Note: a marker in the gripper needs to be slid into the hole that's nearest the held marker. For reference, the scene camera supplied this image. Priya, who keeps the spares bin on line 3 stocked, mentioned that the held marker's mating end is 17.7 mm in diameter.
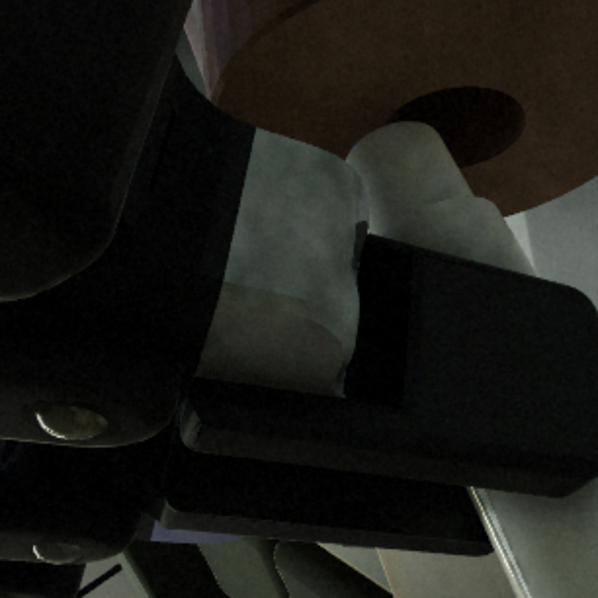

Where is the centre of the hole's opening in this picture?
(454, 131)
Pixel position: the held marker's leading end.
(390, 152)
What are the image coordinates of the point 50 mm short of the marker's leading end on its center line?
(567, 506)
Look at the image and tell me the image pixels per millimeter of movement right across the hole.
7.3
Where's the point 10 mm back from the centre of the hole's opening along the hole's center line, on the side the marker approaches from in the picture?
(468, 195)
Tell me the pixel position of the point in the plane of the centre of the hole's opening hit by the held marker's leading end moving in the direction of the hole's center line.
(385, 124)
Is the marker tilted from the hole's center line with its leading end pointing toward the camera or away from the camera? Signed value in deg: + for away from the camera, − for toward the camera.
2
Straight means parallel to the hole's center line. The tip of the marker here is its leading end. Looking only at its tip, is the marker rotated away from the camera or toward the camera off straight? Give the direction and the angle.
Away from the camera, 2°
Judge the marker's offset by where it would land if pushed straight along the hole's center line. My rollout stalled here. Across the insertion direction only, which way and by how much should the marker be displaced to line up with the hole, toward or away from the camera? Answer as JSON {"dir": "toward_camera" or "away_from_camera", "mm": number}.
{"dir": "away_from_camera", "mm": 4.3}
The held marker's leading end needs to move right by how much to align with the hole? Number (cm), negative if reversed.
0.88
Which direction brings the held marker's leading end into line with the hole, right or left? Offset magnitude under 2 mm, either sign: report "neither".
Right
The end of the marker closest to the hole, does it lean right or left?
It leans left.
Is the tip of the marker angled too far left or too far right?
Too far left
